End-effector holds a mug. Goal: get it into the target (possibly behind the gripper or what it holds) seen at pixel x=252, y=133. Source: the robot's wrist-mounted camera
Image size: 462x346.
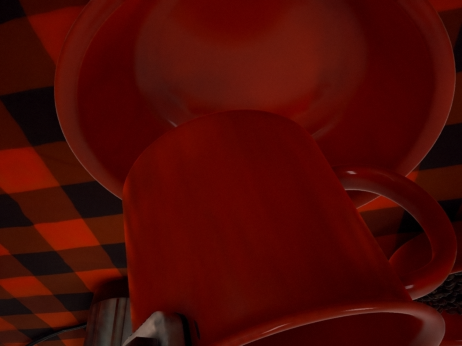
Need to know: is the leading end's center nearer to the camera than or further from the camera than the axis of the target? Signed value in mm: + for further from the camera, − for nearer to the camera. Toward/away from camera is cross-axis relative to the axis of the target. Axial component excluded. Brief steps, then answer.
Leading end at [223, 184], target at [252, 133]
Gap along the axis ≈ 25.2 mm
Pushed straight in, it lands at [223, 138]
Its miss has a component of 4.4 px further from the camera
Scale that way ≈ 1.62 px/mm
Offset = 4.4 / 1.62 = 2.7 mm
=> 2.7

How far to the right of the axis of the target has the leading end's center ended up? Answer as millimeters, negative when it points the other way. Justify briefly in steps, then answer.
Leading end at [223, 184], target at [252, 133]
Gap along the axis ≈ 25.2 mm
Pushed straight in, it lands at [223, 138]
Its miss has a component of 29.1 px to the left
Scale that way ≈ 2.32 px/mm
Offset = 29.1 / 2.32 = 12.5 mm
=> -12.5

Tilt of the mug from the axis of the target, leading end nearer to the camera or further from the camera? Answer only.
further

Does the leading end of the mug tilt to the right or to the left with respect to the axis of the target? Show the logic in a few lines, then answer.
Leading end at [223, 184]
50 mm back along its center line: [259, 296]
If it were straight, that would be at [222, 304]
The difference has a component of 36.9 px to the right
At about 3.08 px/mm, that's 36.9 / 3.08 = 12.0 mm
Its rear end leans asin(12.0 / 50) = 14° that way, so its leading end points to the left
=> left

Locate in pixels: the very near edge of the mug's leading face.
[216, 109]

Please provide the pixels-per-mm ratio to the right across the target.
2.3

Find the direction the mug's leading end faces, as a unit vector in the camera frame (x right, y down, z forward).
[-0.25, -0.71, 0.66]

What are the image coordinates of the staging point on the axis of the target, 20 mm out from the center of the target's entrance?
[254, 169]

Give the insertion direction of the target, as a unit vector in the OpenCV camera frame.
[-0.01, -0.77, 0.64]
